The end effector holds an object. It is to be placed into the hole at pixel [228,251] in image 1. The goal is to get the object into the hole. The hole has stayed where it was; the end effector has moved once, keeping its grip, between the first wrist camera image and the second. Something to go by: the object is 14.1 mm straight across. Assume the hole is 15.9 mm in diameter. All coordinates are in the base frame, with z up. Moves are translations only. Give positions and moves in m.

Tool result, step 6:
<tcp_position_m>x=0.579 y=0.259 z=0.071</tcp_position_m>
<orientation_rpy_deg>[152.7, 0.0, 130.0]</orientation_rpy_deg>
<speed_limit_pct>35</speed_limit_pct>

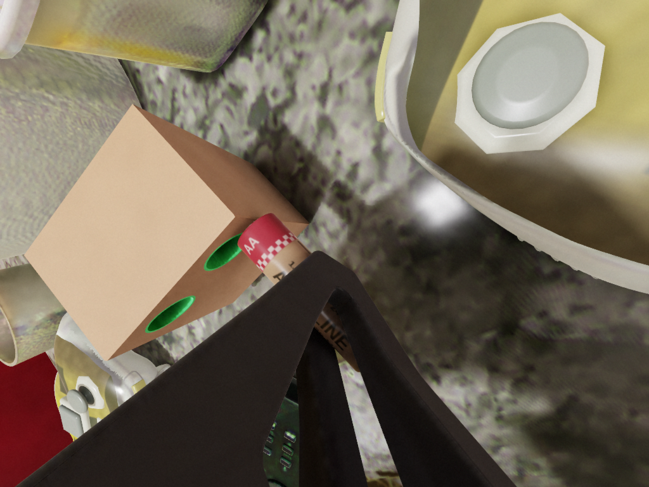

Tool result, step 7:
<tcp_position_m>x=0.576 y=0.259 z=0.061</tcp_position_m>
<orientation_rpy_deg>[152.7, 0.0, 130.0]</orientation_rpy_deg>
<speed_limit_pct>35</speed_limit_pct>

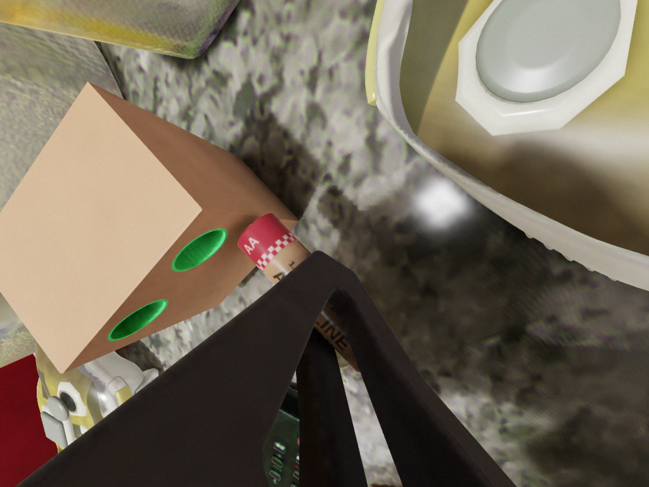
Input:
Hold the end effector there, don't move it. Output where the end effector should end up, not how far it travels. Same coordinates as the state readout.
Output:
x=0.576 y=0.259 z=0.061
